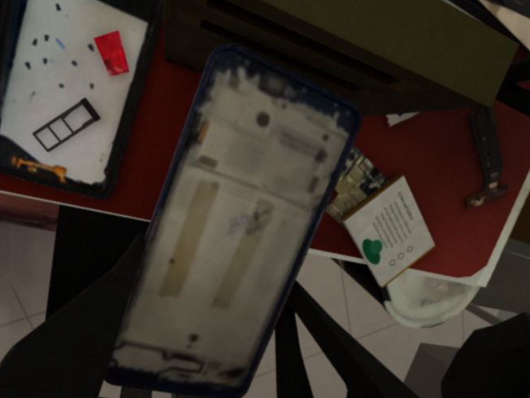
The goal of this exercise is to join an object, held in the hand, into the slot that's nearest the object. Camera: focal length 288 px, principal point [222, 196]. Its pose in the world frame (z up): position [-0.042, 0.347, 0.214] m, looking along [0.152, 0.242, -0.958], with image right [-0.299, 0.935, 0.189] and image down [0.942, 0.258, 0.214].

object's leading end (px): [296, 76]
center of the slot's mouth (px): [286, 59]
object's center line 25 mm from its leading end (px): [275, 130]
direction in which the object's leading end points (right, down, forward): [0.36, -0.93, -0.12]
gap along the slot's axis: 4.9 mm
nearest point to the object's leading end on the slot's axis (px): [282, 70]
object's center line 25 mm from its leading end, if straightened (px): [277, 131]
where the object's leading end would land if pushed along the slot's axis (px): [300, 65]
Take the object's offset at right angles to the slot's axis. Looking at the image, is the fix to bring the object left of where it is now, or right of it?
The fix is to bring it left.
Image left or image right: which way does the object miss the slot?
Image right
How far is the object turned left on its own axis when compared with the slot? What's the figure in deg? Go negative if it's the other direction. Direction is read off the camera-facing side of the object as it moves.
-1
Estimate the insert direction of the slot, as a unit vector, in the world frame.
[-1.00, 0.00, 0.00]
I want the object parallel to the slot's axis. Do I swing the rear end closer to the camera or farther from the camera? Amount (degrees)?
2 deg farther
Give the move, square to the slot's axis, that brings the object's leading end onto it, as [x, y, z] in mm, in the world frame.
[0.0, -7.1, 0.0]
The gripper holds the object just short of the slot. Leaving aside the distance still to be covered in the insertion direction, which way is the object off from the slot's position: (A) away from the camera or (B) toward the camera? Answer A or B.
A
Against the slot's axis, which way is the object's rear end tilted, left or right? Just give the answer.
left
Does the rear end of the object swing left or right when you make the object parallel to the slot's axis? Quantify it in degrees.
3 deg right
